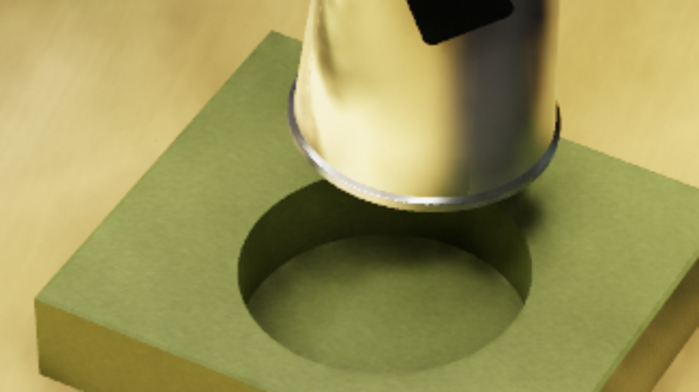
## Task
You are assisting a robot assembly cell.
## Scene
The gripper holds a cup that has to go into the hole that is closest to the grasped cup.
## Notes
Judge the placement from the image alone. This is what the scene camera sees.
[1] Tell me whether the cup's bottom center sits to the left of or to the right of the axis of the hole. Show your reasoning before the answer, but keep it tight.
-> Bottom at (424, 119), hole at (385, 269)
Gap along the axis ≈ 31.3 mm
Pushed straight in, it lands at (423, 215)
Its miss has a component of 38.7 px right
Scale that way ≈ 4.17 px/mm
Offset = 38.7 / 4.17 = 9.3 mm
=> right
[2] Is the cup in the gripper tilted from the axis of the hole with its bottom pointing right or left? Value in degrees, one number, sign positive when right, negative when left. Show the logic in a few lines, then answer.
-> Bottom at (424, 119)
20 mm back along its center line: (430, 55)
If it were straight, that would be at (424, 55)
The difference has a component of 6.4 px right
At about 4.27 px/mm, that's 6.4 / 4.27 = 1.5 mm
Its top leans asin(1.5 / 20) = 4° that way, so its bottom points left
=> -4
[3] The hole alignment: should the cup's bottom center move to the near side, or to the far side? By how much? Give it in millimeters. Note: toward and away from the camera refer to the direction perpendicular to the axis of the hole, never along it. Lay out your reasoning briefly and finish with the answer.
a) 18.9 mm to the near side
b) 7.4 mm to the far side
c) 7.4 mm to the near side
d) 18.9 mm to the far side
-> Bottom at (424, 119), hole at (385, 269)
Gap along the axis ≈ 31.3 mm
Pushed straight in, it lands at (423, 215)
Its miss has a component of 54.2 px to the far side
Scale that way ≈ 2.87 px/mm
Offset = 54.2 / 2.87 = 18.9 mm
=> a
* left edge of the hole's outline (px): (237, 269)
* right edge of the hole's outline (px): (532, 269)
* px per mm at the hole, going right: 4.2
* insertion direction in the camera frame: [-0.02, 0.76, 0.65]
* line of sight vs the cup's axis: 49 deg
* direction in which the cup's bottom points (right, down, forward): [-0.10, 0.76, 0.64]
